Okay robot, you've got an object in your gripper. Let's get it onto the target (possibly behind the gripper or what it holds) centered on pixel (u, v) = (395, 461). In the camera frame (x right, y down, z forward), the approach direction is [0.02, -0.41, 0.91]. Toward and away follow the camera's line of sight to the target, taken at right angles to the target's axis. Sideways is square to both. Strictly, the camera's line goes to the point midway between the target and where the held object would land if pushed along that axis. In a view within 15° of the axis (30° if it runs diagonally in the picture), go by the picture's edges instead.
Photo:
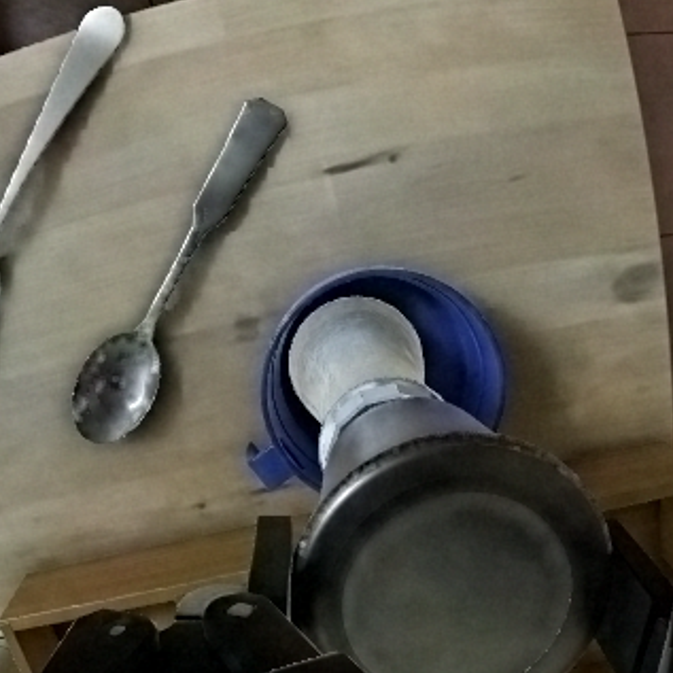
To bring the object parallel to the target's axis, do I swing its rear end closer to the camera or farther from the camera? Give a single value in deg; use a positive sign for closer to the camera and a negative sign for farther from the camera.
-2
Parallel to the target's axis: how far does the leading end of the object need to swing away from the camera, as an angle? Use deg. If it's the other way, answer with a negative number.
-2
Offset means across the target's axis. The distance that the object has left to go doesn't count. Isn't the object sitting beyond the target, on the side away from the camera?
No
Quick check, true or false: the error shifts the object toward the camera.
True
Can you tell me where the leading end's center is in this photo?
[413, 485]
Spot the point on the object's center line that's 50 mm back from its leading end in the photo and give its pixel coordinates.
[447, 571]
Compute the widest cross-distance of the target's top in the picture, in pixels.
138 px
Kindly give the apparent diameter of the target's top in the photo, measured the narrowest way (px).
128 px
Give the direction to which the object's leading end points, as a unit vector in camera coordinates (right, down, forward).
[0.03, -0.39, 0.92]
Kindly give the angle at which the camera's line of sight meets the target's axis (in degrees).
22°
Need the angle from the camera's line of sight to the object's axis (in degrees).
22°
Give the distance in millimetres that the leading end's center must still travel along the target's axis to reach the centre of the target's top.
39.0 mm
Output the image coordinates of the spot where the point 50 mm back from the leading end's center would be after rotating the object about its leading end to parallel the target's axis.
[450, 577]
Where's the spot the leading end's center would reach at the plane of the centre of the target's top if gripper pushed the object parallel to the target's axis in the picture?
[393, 438]
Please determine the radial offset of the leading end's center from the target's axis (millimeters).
7.5 mm
